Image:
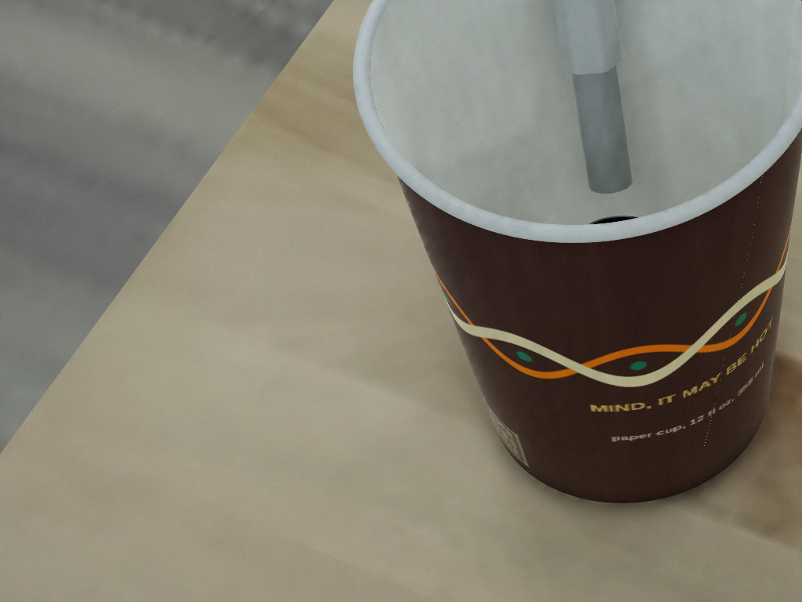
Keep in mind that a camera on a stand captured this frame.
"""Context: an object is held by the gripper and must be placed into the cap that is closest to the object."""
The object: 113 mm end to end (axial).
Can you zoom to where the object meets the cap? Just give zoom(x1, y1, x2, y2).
zoom(490, 0, 750, 260)
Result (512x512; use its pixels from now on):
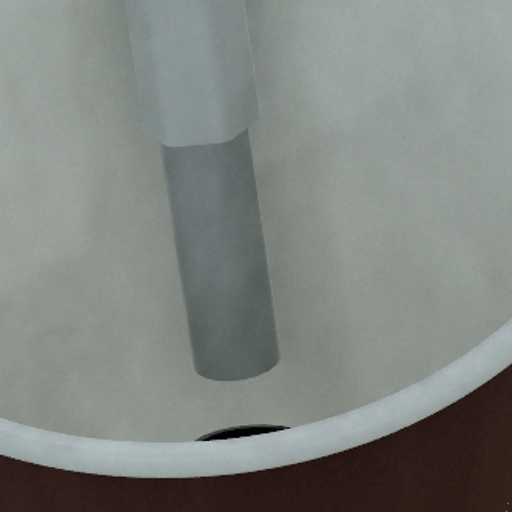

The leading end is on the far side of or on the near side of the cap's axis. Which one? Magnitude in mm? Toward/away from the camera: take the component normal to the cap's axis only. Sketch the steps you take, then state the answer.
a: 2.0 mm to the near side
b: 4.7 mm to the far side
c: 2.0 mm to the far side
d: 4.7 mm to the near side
Leading end at (237, 359), cap at (249, 444)
Gap along the axis ≈ 8.4 mm
Pushed straight in, it lands at (243, 438)
Its miss has a component of 6.4 px to the far side
Scale that way ≈ 3.2 px/mm
Offset = 6.4 / 3.2 = 2.0 mm
Answer: c

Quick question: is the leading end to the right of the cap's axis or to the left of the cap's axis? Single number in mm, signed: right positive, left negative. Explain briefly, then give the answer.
Leading end at (237, 359), cap at (249, 444)
Gap along the axis ≈ 8.4 mm
Pushed straight in, it lands at (243, 438)
Its miss has a component of 5.1 px left
Scale that way ≈ 9.91 px/mm
Offset = 5.1 / 9.91 = 0.5 mm
Answer: -0.5

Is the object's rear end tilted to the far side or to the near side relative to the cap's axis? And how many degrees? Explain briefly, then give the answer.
If it were straight, the object would be seen about 72° from end-on
It's seen about 62° from end-on
Its rear end leans 72 - 62 = 10° to the near side, so its leading end points to the far side
Answer: near side, 10 degrees
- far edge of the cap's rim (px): (247, 427)
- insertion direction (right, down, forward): [0.10, 0.93, 0.34]
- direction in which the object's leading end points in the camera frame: [0.16, 0.86, 0.49]
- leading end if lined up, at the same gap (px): (242, 365)
